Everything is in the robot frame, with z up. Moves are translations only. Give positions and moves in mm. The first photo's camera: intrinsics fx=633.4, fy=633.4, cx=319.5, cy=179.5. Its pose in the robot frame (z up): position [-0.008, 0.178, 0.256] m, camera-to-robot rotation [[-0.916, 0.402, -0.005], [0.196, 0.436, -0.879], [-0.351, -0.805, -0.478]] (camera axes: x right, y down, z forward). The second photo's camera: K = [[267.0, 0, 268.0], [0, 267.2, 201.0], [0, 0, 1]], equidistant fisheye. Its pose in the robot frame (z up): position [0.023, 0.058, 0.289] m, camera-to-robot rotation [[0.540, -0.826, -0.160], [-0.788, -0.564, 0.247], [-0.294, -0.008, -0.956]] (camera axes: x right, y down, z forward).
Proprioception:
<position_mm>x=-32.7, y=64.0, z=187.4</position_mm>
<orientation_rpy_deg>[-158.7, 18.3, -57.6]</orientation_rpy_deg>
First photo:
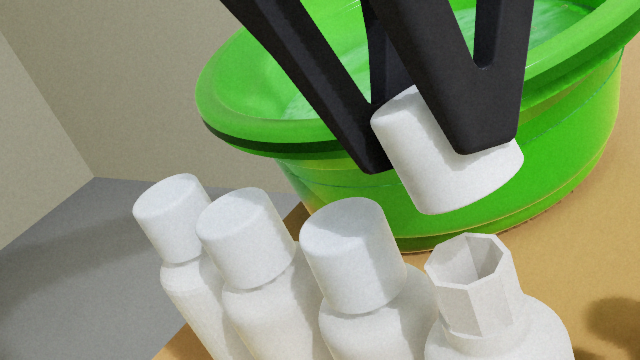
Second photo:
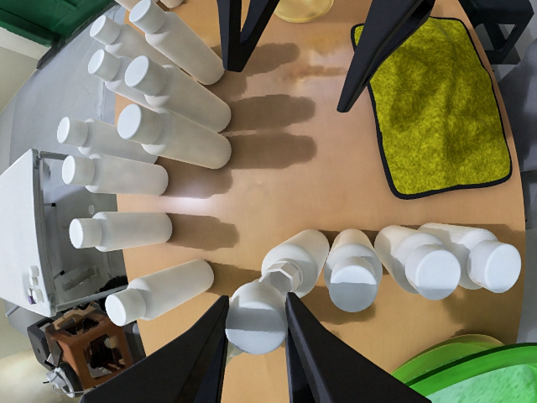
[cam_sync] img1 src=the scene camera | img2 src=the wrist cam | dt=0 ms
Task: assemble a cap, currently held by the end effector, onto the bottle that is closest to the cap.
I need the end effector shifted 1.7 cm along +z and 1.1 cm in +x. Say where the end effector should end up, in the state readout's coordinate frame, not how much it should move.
x=-21.7, y=64.0, z=204.4
